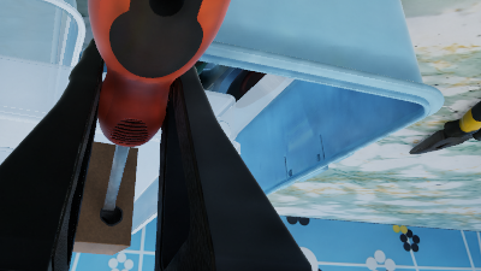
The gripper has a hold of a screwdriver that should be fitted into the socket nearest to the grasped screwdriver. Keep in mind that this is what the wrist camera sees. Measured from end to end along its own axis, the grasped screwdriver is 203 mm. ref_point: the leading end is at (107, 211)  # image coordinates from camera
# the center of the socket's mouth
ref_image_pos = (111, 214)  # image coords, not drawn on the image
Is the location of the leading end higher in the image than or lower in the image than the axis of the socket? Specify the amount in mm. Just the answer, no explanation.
0.8 mm higher
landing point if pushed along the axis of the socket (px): (106, 212)
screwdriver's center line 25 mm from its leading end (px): (111, 195)
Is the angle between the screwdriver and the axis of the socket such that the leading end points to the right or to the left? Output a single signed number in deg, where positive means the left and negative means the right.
-8.0
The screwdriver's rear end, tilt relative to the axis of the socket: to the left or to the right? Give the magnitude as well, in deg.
8.0° left
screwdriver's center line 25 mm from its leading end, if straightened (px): (118, 202)
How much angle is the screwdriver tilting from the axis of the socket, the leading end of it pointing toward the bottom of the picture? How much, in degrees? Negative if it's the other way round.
6.7
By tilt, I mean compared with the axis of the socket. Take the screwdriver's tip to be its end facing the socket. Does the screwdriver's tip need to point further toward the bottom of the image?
No
